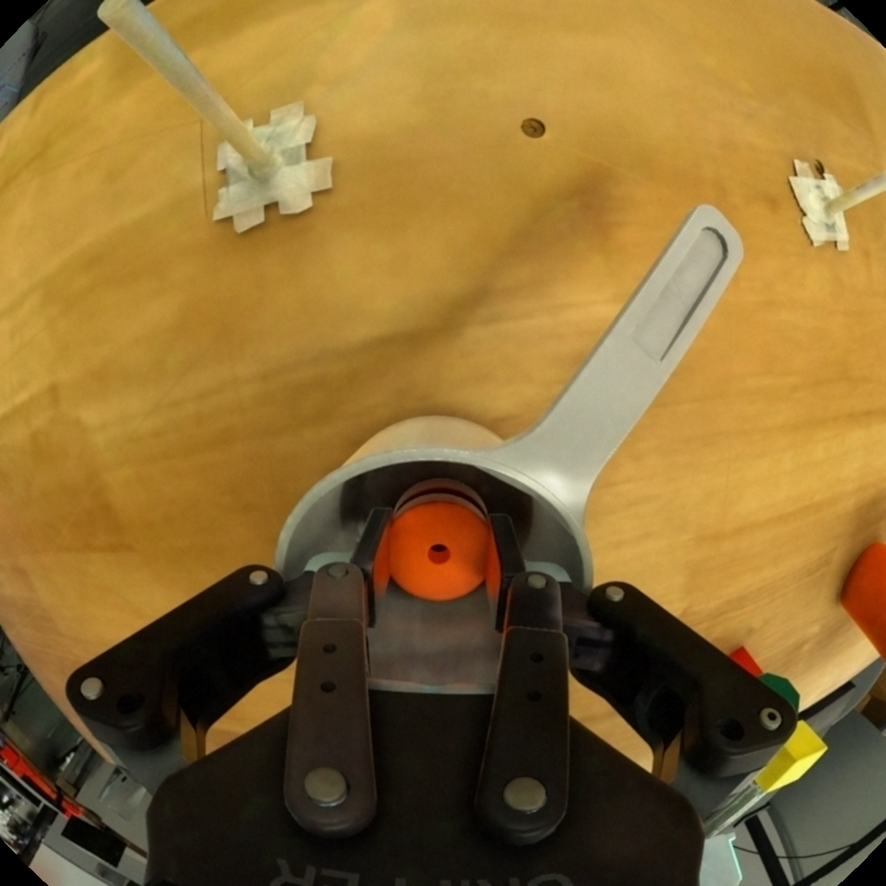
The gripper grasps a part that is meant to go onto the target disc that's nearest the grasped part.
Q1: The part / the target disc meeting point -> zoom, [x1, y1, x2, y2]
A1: [330, 420, 530, 620]
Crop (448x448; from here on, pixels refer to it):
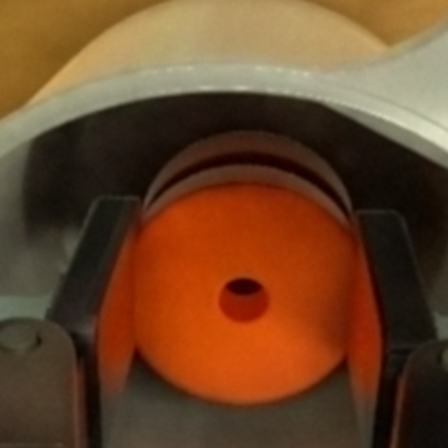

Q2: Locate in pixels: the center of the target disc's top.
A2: (246, 256)

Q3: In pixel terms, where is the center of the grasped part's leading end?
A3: (243, 274)

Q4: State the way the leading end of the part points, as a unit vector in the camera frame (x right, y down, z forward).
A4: [0.00, -0.16, 0.99]

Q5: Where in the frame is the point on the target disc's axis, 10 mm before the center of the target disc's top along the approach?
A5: (245, 288)

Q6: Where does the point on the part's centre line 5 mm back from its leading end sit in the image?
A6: (243, 286)

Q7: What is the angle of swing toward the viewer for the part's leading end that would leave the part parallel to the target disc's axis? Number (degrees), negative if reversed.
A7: 7

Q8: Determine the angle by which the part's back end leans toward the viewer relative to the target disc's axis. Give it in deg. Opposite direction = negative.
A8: 7

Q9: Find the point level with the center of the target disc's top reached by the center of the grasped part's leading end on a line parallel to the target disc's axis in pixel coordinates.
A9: (244, 256)

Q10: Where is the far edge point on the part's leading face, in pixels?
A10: (242, 375)
